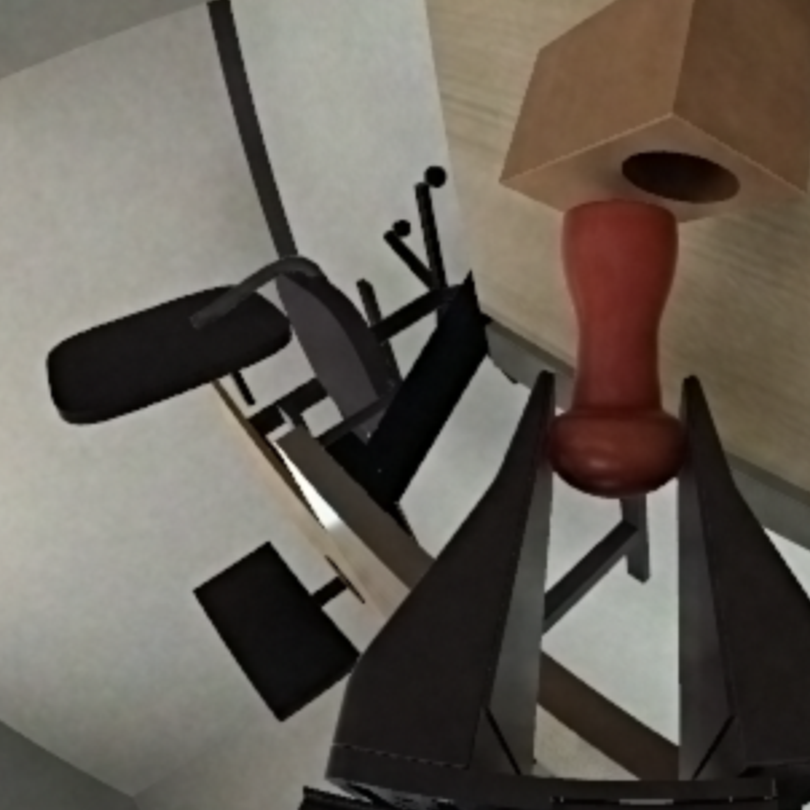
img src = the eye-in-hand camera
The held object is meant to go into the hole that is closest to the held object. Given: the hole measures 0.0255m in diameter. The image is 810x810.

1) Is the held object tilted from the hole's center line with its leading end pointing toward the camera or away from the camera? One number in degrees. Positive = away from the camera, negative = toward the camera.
-1
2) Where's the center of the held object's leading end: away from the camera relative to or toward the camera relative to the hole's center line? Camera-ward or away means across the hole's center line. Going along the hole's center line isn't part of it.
away
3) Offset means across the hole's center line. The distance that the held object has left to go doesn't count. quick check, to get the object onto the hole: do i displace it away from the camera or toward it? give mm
toward the camera, 3 mm
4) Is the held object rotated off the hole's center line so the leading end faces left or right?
left
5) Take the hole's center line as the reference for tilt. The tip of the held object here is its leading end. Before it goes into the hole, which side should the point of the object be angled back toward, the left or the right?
It should be angled back toward the right.
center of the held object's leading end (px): (619, 217)
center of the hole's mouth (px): (680, 179)
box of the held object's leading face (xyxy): [562, 198, 677, 234]
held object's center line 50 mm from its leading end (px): (615, 460)
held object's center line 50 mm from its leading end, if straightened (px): (567, 454)
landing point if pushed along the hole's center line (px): (629, 174)
